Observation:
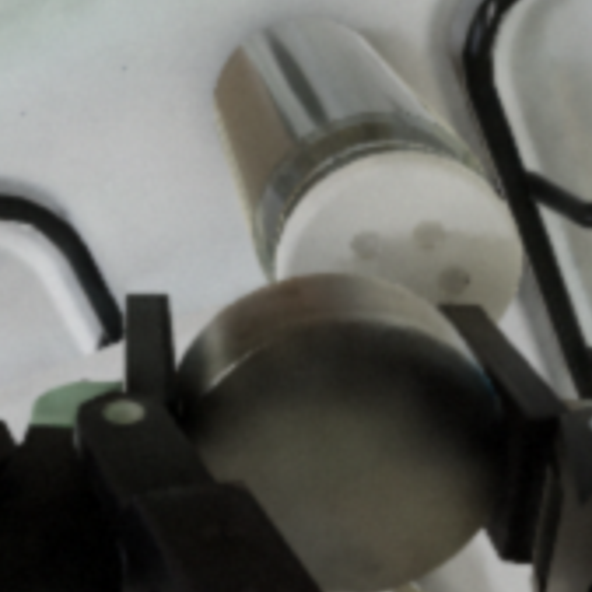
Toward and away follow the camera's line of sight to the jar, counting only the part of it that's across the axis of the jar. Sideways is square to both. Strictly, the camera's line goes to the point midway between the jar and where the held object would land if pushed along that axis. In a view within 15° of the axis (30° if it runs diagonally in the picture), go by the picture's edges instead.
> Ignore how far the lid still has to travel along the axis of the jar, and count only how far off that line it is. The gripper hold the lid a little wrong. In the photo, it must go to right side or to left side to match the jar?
Right side

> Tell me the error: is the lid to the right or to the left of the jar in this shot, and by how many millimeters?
To the left, 19.2 millimeters

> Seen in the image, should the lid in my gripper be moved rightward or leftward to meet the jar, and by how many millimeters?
Rightward, 19.2 mm
